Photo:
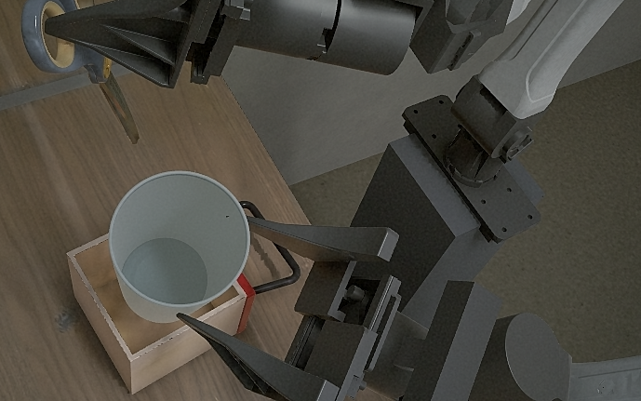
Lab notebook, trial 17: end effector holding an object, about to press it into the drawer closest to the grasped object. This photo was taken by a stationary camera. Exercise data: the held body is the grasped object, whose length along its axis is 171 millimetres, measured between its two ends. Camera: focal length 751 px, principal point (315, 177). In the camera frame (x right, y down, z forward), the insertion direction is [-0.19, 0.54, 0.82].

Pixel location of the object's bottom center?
(164, 280)

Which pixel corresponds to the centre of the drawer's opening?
(157, 275)

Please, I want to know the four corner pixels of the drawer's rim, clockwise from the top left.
(73, 255), (179, 205), (239, 294), (132, 355)

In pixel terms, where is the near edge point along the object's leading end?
(161, 323)

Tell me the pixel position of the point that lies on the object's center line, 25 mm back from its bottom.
(166, 275)

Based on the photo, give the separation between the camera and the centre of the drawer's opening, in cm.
66.9 cm

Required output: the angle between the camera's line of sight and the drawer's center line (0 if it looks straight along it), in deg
25

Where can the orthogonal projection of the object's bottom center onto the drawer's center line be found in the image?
(157, 269)

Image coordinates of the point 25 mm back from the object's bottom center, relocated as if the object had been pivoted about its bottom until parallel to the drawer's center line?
(165, 267)

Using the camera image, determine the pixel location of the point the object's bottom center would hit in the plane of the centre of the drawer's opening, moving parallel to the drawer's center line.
(164, 286)

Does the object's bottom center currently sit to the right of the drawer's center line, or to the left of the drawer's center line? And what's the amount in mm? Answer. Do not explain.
6.2 mm right

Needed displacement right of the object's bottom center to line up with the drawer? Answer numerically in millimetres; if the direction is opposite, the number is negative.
-6.2

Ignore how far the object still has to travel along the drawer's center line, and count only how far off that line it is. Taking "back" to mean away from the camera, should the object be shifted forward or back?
back

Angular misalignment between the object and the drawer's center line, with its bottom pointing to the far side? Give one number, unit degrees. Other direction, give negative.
+16

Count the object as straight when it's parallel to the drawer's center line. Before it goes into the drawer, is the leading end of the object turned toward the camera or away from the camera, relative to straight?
away
